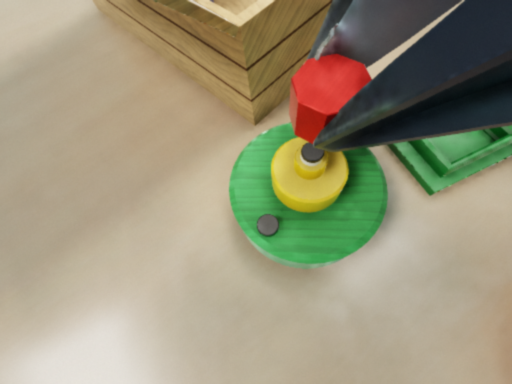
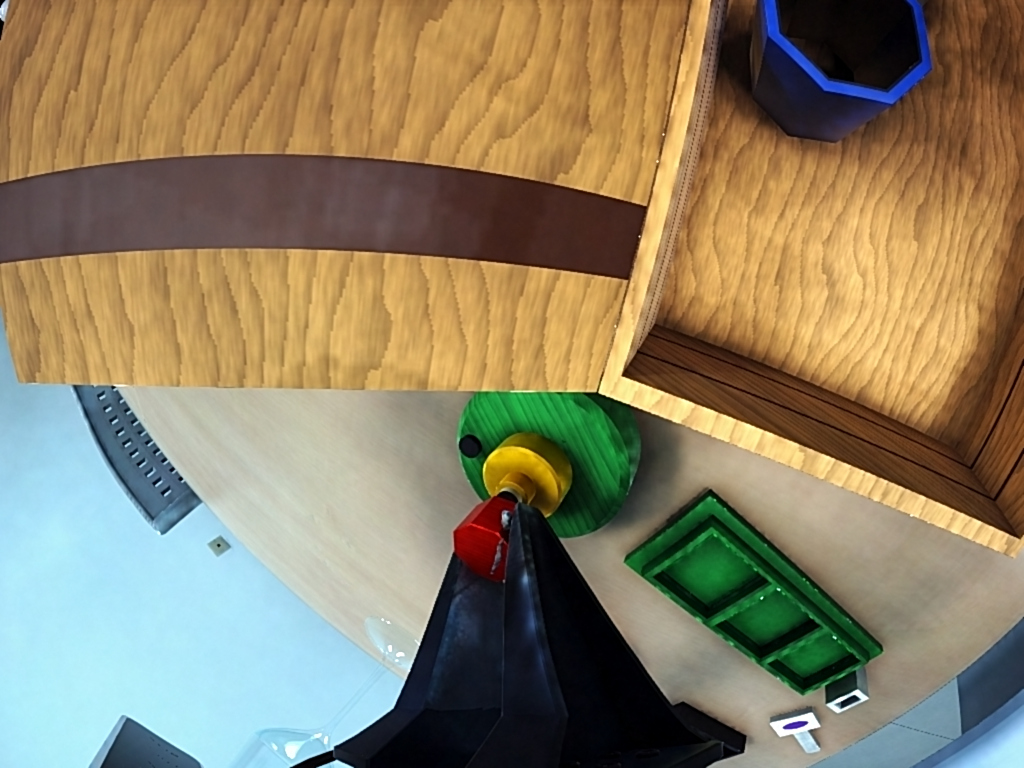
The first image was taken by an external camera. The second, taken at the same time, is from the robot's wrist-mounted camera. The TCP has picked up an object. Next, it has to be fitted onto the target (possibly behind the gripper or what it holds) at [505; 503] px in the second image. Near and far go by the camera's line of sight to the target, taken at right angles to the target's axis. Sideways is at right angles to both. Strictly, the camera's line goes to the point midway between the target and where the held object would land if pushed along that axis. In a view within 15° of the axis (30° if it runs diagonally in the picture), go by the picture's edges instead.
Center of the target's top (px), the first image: (312, 150)
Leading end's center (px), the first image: (322, 119)
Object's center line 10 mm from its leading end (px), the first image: (328, 95)
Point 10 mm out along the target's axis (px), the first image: (316, 133)
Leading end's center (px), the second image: (507, 524)
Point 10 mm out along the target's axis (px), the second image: (491, 521)
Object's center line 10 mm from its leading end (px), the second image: (491, 544)
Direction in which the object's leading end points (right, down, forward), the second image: [0.43, -0.35, 0.83]
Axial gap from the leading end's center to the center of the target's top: 10.3 mm
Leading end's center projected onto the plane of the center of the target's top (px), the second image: (521, 506)
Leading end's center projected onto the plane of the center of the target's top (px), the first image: (318, 138)
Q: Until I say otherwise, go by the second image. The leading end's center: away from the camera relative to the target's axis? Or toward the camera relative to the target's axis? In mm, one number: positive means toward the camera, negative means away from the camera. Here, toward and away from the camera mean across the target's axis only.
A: 3.4
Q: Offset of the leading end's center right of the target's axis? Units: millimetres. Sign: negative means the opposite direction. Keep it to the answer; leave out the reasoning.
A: 4.4
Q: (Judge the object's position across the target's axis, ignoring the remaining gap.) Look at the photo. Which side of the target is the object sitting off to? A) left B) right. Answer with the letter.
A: B
